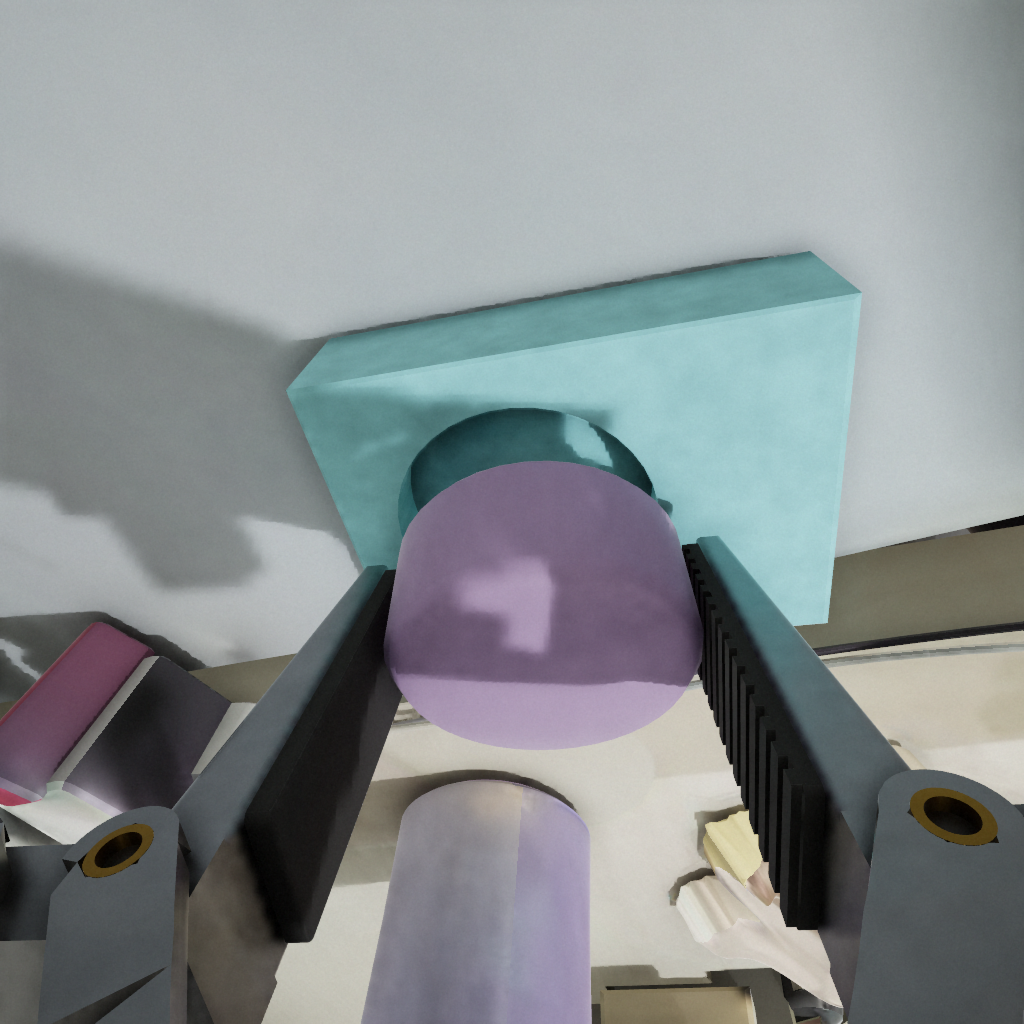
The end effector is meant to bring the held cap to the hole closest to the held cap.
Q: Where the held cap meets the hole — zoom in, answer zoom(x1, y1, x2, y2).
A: zoom(270, 260, 810, 800)
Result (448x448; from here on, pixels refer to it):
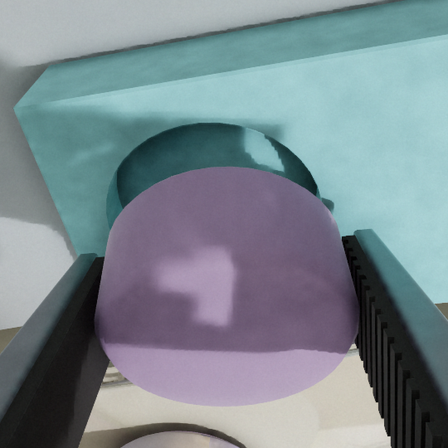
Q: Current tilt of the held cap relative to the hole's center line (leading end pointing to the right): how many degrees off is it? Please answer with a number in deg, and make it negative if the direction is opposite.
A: -5
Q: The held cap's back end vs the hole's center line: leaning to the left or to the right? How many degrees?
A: Right, 5°
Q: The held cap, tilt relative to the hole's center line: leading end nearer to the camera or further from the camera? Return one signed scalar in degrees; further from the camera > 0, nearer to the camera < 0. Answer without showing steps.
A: -8
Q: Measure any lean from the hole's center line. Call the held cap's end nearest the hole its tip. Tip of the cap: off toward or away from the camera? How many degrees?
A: Toward, 8°
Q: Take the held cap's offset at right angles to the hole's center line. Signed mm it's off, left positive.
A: -3 mm
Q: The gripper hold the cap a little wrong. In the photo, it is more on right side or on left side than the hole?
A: Right side
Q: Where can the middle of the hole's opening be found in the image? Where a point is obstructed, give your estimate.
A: (212, 220)
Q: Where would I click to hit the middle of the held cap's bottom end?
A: (223, 253)
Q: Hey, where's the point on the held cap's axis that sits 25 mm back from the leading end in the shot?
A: (227, 341)
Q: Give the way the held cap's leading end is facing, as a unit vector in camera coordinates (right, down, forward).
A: [0.00, -0.68, 0.73]
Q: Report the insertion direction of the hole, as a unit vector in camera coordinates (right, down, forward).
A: [0.07, -0.58, 0.81]
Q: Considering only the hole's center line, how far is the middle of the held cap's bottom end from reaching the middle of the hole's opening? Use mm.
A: 13 mm
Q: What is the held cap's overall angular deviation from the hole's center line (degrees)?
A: 9°
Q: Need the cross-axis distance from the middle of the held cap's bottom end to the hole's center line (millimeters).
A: 3 mm
